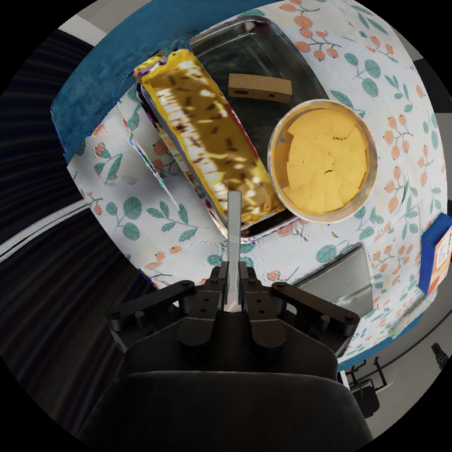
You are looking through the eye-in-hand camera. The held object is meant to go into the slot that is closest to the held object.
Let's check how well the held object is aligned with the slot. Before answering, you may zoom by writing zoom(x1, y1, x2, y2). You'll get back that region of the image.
zoom(110, 0, 370, 260)
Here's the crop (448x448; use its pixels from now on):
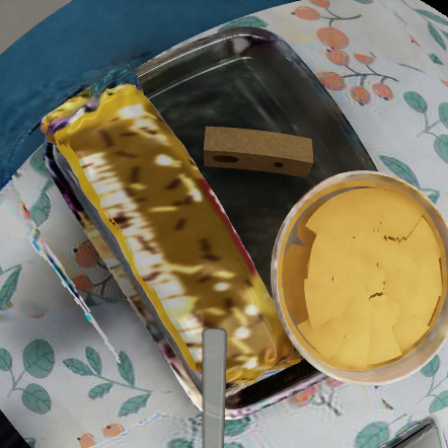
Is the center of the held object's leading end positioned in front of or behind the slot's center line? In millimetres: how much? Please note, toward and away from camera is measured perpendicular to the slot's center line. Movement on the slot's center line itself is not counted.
5.5 mm in front
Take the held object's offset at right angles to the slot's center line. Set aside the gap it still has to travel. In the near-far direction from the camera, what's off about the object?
It's too near the camera.
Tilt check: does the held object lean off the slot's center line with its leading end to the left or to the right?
left
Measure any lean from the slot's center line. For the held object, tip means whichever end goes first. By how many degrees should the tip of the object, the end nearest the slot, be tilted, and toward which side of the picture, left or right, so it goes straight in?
3.7° to the right
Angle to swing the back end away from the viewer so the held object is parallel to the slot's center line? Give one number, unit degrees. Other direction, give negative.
0.7
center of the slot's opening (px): (225, 159)
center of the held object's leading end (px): (214, 328)
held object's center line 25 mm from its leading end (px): (214, 380)
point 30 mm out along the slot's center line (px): (222, 201)
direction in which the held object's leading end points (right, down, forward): [0.01, -1.00, -0.10]
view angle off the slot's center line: 53.6°
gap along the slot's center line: 100.6 mm
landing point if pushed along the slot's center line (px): (225, 153)
